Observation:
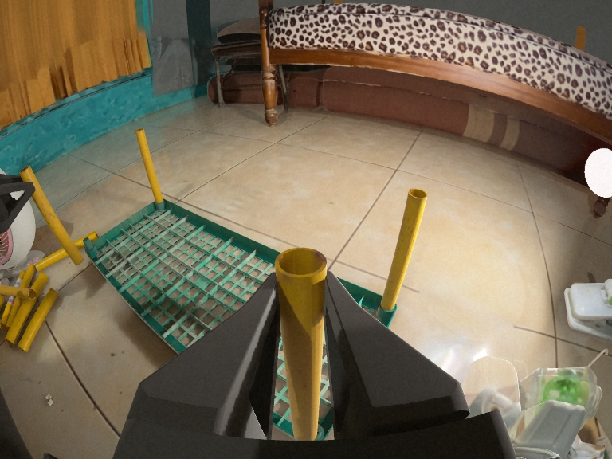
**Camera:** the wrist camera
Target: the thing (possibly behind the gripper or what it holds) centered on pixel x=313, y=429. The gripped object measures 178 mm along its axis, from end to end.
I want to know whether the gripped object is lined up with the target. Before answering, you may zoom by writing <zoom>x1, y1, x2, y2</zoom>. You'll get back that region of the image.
<zoom>250, 359, 350, 459</zoom>
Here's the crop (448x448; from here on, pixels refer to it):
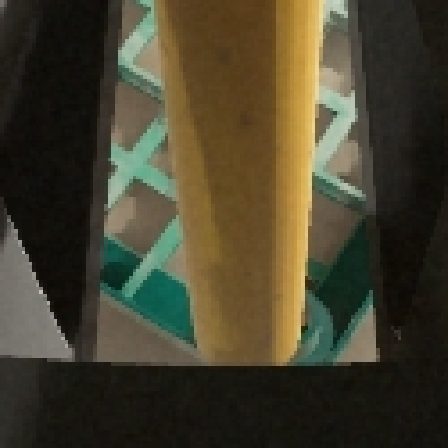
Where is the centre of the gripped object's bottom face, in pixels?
(247, 330)
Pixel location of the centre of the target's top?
(284, 315)
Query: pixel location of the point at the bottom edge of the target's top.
(284, 348)
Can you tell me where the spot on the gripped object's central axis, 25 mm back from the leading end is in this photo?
(246, 284)
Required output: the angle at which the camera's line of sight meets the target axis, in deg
11°
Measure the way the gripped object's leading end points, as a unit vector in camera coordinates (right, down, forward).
[0.01, 0.88, 0.48]
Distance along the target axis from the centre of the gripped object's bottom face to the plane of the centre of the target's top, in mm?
Can't tell exactly from nearly end-on: about 22 to 53 mm. A side view would settle it.
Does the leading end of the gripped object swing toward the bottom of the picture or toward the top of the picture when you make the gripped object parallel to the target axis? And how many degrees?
Up, 9°
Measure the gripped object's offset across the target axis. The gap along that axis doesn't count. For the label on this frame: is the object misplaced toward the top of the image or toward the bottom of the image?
Bottom
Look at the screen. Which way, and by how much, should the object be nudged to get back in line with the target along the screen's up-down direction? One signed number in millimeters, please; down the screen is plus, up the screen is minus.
-11 mm
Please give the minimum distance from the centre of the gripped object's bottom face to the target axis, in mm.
13 mm
